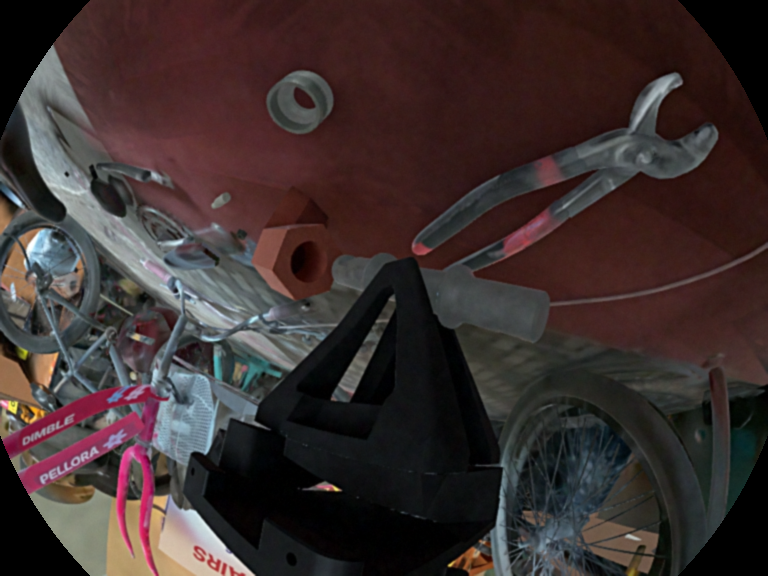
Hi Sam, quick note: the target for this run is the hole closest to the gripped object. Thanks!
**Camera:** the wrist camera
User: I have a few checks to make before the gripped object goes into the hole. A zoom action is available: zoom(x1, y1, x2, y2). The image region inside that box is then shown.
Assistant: zoom(260, 170, 470, 380)
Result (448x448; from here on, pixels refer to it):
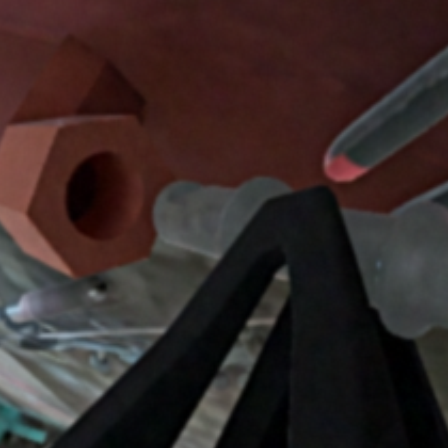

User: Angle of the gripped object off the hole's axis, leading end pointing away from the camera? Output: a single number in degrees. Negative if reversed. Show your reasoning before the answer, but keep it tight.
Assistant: If it were straight, the gripped object would be seen about 35° from end-on
It's seen about 36° from end-on
Its back end leans 36 - 35 = 1° away from the camera, so its leading end points towards the camera
So: -1

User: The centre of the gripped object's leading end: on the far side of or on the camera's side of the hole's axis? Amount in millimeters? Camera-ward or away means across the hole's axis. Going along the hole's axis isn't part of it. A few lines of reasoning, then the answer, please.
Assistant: Leading end at x=177, y=212, hole at x=105, y=196
Gap along the axis ≈ 22.2 mm
Pushed straight in, it lands at x=134, y=202
Its miss has a component of 29.2 px away from the camera
Scale that way ≈ 3.08 px/mm
Offset = 29.2 / 3.08 = 9.5 mm
So: far side, 9.5 mm
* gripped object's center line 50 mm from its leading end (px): x=325, y=247
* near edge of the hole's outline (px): x=66, y=187
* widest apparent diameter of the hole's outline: 89 px
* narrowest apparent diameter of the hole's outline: 78 px
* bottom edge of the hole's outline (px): x=95, y=240
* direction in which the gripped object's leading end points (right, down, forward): [-0.68, -0.18, 0.71]
